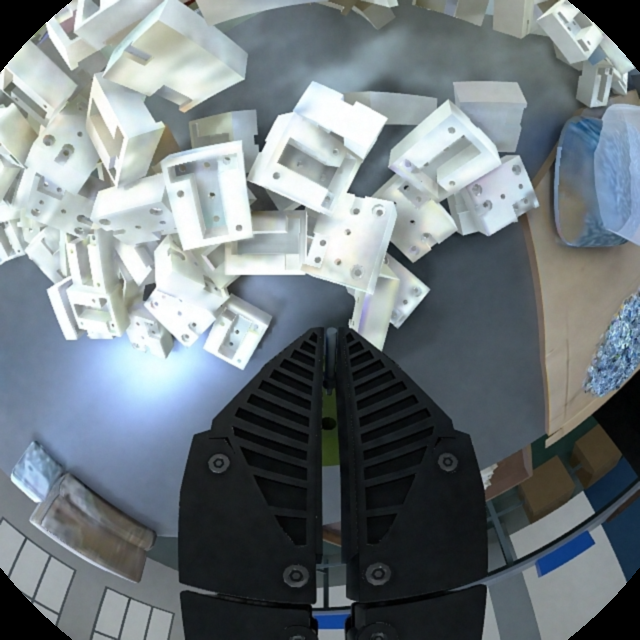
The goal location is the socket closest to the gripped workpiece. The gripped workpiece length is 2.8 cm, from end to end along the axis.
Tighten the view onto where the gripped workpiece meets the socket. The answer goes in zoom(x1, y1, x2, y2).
zoom(210, 260, 430, 480)
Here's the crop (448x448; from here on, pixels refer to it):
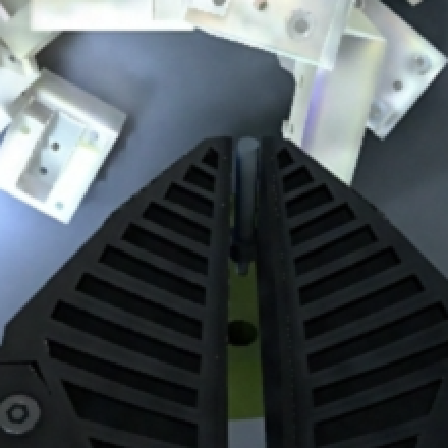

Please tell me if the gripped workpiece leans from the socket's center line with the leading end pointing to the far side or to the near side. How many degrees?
Far side, 6 degrees

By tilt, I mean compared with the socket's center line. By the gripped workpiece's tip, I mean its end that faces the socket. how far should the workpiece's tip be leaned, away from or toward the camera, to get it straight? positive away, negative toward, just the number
-6°

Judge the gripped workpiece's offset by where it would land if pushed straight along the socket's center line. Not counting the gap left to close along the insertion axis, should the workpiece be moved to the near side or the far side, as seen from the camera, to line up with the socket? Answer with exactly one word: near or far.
far

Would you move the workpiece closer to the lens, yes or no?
No
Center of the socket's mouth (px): (240,332)
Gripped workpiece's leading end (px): (242,270)
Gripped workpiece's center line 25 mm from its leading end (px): (248,160)
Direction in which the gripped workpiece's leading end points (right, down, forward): [-0.02, 0.84, 0.54]
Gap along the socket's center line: 24.6 mm
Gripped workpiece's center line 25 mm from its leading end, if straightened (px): (247,151)
